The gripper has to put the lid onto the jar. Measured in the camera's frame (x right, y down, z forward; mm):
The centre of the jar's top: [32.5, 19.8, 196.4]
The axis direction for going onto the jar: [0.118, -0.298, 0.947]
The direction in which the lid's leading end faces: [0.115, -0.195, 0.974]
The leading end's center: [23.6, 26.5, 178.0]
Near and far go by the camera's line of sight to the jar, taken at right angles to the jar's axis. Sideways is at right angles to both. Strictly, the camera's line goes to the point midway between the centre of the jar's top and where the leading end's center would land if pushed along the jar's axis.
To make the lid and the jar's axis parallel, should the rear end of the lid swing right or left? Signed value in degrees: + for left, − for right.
+1
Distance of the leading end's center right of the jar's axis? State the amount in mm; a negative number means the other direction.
-6.6
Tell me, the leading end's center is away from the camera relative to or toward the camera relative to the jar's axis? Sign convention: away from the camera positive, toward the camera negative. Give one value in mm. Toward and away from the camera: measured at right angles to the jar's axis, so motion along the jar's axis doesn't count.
+0.2
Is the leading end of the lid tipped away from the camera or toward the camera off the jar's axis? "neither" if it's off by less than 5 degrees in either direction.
Away
